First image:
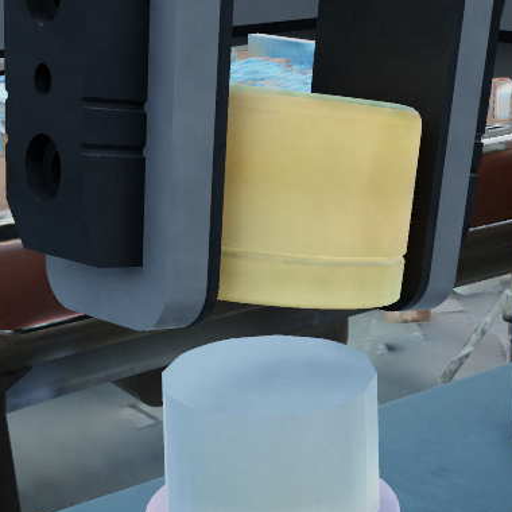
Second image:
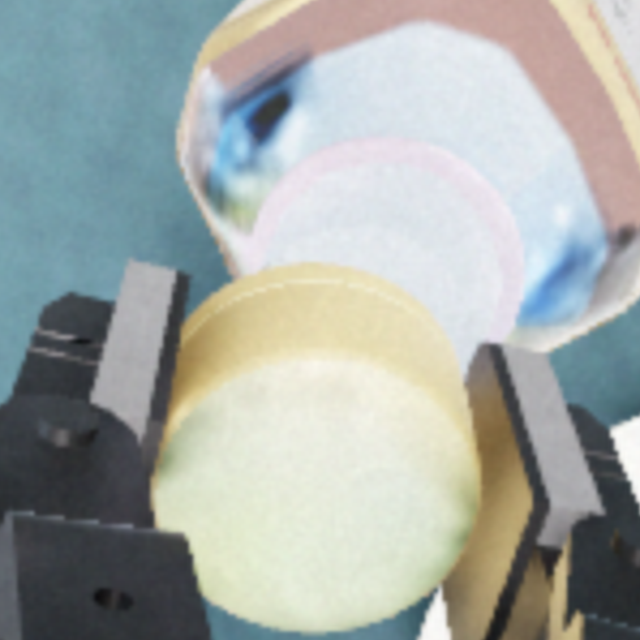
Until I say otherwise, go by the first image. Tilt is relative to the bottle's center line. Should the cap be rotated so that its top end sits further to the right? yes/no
no
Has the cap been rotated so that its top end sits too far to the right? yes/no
yes
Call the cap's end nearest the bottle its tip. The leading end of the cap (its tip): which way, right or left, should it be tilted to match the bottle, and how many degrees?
Right, 8°
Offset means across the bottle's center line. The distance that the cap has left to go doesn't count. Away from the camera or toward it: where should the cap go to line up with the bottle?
Away from it
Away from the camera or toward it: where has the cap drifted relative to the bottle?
Toward it
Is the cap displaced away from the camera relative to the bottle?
No
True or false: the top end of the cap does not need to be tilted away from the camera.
True
